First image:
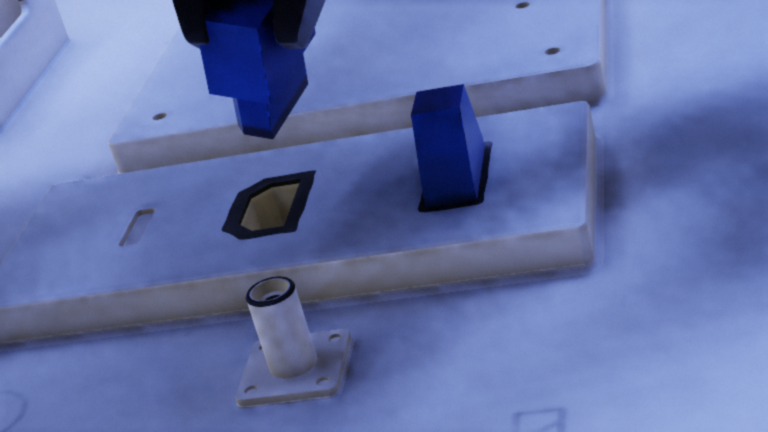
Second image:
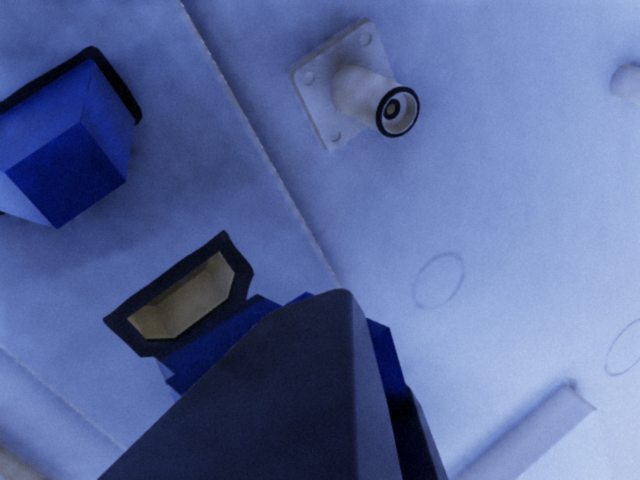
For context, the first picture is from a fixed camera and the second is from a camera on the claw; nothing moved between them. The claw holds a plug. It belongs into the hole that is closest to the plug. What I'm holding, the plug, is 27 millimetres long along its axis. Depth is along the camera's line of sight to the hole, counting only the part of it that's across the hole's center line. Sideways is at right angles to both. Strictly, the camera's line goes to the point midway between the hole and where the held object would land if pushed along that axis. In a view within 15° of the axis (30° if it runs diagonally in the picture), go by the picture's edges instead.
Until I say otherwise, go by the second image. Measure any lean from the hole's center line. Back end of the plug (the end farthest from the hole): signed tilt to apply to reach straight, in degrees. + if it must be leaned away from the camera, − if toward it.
11°
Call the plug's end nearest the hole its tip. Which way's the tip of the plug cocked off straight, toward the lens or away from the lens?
Away
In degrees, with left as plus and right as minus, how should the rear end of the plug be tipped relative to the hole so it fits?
+12°
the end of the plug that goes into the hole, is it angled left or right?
left
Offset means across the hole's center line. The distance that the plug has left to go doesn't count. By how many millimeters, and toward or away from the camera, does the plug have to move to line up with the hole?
6 mm away from the camera.
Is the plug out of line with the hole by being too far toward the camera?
Yes
